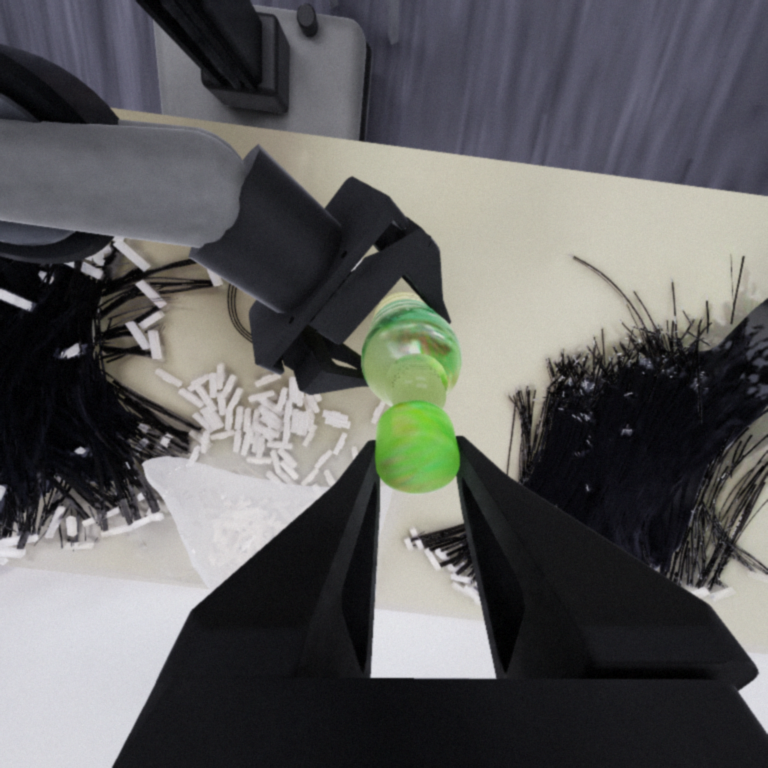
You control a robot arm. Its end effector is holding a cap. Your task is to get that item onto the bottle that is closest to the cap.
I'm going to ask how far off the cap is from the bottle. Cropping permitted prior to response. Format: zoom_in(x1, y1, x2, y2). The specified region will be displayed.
zoom_in(330, 330, 480, 480)
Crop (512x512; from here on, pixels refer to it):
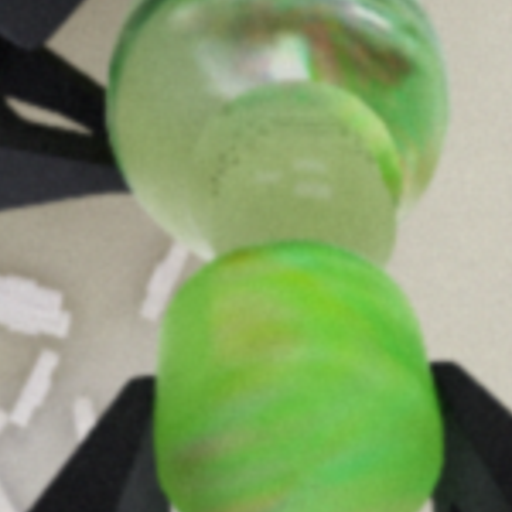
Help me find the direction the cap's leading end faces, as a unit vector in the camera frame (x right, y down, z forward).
[0.03, -0.50, 0.87]
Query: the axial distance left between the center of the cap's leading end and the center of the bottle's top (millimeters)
19 mm
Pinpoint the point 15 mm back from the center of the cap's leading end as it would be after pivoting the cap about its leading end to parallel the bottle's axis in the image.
[296, 416]
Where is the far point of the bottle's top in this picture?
[315, 315]
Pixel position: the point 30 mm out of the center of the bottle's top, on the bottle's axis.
[324, 341]
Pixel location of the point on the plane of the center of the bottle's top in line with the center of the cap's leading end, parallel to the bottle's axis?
[279, 276]
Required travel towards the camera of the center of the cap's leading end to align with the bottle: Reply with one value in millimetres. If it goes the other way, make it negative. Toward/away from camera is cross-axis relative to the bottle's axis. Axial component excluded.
6
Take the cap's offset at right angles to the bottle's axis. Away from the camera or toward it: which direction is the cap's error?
Away from the camera.
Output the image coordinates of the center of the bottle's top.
[303, 231]
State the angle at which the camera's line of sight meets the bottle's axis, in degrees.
23°
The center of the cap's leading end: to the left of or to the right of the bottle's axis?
Left
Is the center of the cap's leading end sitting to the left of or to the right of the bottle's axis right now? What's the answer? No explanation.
Left
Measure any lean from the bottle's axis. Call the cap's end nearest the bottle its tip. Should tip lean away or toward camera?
away
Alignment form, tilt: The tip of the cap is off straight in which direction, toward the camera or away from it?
The tip is off straight by 10° toward the camera.
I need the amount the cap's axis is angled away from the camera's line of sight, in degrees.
39°
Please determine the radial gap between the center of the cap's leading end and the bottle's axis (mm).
7 mm
